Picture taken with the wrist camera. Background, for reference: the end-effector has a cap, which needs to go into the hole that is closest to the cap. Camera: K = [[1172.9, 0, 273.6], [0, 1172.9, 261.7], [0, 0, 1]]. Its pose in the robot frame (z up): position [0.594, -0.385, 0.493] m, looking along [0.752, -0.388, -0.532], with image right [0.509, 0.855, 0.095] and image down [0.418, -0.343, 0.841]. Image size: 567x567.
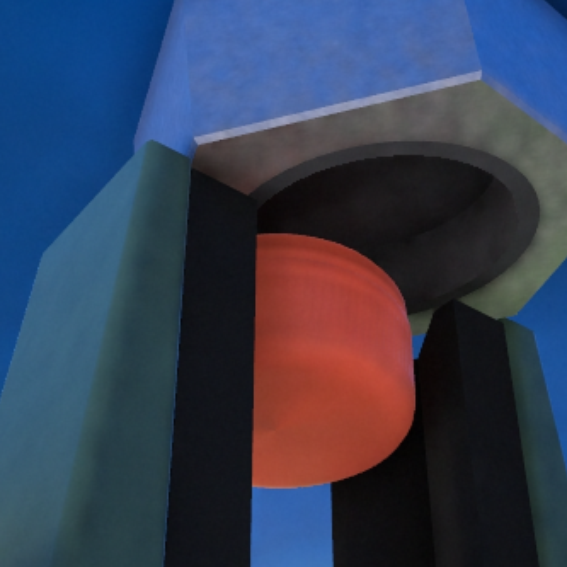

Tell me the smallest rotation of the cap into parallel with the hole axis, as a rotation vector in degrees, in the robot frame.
[-2, 10, 0]
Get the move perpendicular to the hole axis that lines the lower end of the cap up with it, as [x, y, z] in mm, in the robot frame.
[-0.1, 12.8, 0.0]
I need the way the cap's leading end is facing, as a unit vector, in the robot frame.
[0.17, 0.04, -0.98]
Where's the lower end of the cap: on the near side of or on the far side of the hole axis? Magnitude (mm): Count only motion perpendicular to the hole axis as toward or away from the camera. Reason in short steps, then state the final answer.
Leading end at [279, 312], hole at [378, 241]
Gap along the axis ≈ 3.7 mm
Pushed straight in, it lands at [275, 282]
Its miss has a component of 26.2 px to the far side
Scale that way ≈ 4.86 px/mm
Offset = 26.2 / 4.86 = 5.4 mm
Answer: far side, 5.4 mm
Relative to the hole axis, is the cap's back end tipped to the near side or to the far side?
near side
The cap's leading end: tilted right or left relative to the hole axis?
right
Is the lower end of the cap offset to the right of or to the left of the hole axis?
left
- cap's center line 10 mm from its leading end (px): [277, 389]
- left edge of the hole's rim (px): [239, 261]
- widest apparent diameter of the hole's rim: 284 px
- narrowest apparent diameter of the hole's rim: 151 px
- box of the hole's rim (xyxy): [237, 155, 518, 312]
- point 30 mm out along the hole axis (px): [424, 511]
